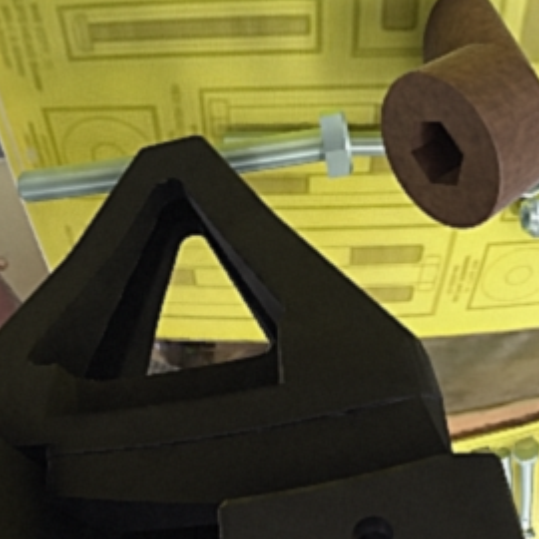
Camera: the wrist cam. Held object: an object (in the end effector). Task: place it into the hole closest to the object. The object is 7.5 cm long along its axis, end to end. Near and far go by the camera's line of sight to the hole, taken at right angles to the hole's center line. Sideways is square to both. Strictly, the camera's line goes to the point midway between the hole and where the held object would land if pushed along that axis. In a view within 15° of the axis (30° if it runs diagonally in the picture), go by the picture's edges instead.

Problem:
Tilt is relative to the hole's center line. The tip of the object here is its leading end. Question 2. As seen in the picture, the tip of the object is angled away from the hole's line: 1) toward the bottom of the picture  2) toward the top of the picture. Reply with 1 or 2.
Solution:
1
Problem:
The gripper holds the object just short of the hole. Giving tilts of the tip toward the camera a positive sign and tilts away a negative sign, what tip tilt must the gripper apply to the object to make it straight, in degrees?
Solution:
-30.0°
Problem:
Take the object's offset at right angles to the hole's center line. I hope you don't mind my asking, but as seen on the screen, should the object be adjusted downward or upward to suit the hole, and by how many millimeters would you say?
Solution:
Downward, 10.9 mm
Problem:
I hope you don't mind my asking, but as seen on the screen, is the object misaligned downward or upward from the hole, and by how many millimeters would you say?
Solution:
Upward, 10.9 mm
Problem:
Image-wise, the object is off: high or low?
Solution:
High
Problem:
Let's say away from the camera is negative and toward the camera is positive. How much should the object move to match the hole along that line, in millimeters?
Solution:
+7.4 mm
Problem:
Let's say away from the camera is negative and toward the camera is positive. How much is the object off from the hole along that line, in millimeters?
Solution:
-7.4 mm
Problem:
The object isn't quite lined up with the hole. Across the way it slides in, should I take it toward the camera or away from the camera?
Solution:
toward
